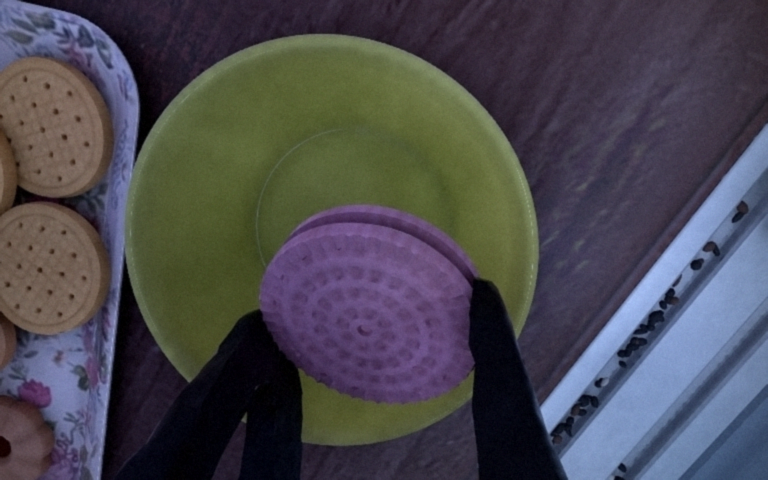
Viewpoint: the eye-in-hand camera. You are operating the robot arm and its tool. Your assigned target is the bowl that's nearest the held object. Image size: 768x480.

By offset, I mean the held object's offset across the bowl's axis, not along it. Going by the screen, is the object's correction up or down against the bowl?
The correction is up on the screen.
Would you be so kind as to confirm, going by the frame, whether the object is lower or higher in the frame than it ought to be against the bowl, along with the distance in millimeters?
Lower, 1.8 mm
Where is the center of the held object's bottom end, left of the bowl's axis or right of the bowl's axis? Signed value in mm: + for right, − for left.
18.5
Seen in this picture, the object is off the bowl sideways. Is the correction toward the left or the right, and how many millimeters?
Toward the left, 18.5 mm
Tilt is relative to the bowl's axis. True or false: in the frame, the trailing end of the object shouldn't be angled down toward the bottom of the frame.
True
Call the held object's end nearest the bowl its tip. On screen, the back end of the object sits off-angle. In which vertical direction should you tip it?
Up
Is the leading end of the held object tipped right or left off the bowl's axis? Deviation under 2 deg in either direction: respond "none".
Right
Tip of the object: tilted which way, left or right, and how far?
8° to the right
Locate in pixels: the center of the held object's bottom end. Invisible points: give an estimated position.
[378, 294]
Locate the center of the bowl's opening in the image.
[321, 258]
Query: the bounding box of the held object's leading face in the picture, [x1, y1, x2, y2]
[279, 202, 485, 367]
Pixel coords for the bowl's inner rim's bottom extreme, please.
[326, 438]
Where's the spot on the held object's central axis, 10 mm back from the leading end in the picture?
[366, 325]
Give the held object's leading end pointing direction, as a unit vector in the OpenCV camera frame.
[0.23, -0.55, 0.80]
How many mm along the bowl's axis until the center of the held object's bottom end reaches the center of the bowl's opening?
23.8 mm
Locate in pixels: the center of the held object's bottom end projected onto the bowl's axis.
[297, 284]
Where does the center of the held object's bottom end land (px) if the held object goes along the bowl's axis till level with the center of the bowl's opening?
[388, 267]
